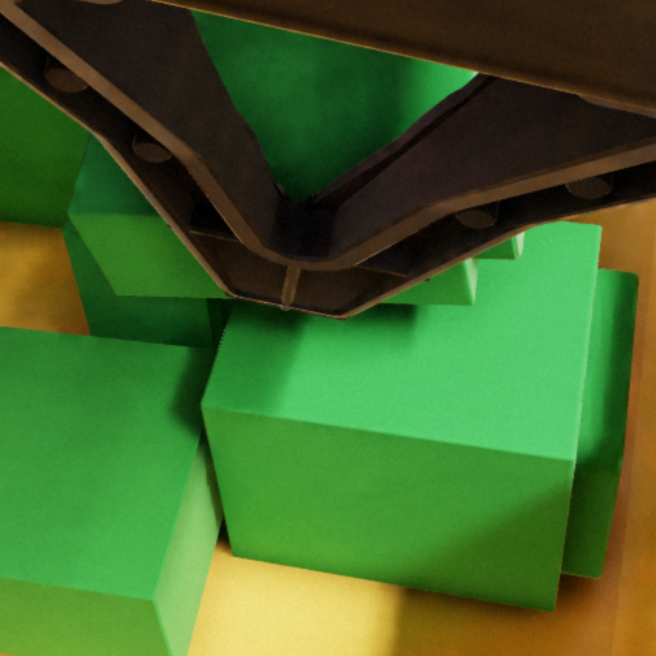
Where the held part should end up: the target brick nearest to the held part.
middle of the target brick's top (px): (408, 311)
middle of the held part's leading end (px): (311, 177)
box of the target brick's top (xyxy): [196, 186, 604, 462]
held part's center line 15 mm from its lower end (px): (281, 89)
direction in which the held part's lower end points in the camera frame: [0.24, 0.54, 0.81]
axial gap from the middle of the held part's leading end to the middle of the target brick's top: 9 mm
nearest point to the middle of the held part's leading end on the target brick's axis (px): (406, 254)
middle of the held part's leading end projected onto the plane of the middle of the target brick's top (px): (316, 234)
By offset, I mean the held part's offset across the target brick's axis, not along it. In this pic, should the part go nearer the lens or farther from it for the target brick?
Nearer
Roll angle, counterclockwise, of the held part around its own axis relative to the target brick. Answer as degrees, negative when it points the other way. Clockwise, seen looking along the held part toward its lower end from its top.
2
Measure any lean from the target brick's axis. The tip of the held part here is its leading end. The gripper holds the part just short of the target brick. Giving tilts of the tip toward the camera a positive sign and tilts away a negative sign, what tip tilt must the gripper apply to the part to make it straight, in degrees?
+8°
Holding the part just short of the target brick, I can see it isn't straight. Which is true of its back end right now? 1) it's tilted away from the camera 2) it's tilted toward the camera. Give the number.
2
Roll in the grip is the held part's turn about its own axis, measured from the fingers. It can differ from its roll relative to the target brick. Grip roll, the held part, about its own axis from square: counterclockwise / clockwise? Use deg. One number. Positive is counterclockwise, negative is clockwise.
1
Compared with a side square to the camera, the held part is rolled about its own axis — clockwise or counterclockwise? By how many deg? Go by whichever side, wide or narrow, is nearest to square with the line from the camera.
clockwise, 24 degrees
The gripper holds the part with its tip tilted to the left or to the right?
The tip is tilted to the right.
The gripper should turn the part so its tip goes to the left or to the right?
So the tip goes to the left.
